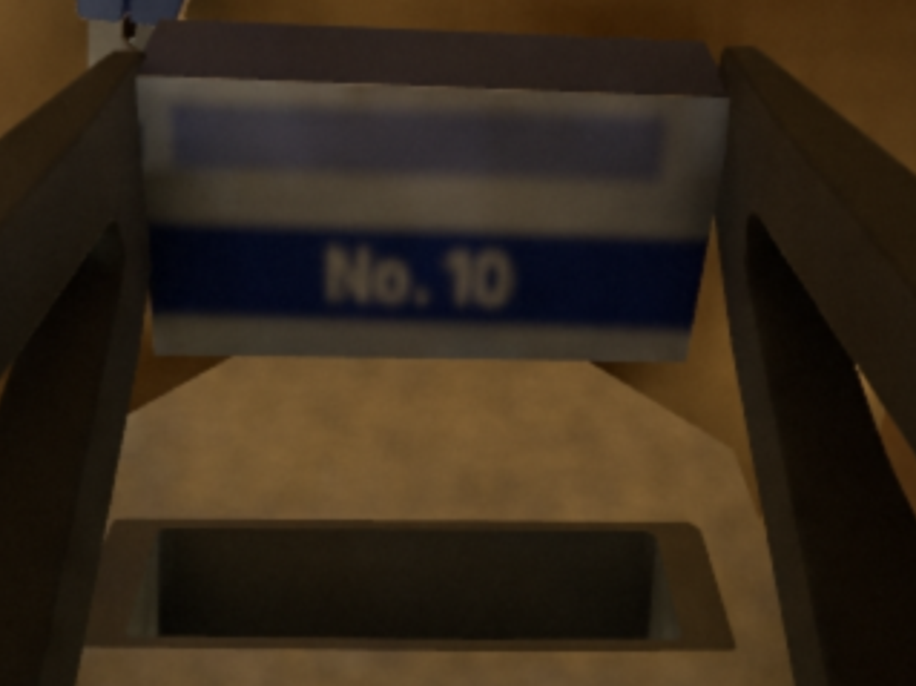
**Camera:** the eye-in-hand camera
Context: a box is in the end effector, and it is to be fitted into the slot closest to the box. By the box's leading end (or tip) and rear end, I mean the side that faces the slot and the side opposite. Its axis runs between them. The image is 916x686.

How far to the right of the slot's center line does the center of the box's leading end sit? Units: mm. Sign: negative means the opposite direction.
0
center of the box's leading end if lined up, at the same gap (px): [419, 337]

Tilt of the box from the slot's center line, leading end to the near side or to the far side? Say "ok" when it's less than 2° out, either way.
far side

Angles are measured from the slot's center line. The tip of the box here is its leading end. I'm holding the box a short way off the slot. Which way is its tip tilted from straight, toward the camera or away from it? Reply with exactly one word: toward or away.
away
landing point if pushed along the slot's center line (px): [414, 558]
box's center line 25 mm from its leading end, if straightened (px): [435, 72]
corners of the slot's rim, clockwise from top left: [156, 527], [655, 530], [682, 639], [123, 639]
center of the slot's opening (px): [408, 581]
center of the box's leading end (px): [424, 319]
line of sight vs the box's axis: 55.0°
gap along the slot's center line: 26 mm

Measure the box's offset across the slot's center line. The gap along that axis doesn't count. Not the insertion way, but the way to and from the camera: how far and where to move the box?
3 mm closer to the camera

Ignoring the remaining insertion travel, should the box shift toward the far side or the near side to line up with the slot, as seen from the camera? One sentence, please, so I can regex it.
It should shift toward the near side.

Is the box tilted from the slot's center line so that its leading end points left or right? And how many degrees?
left, 0.4°
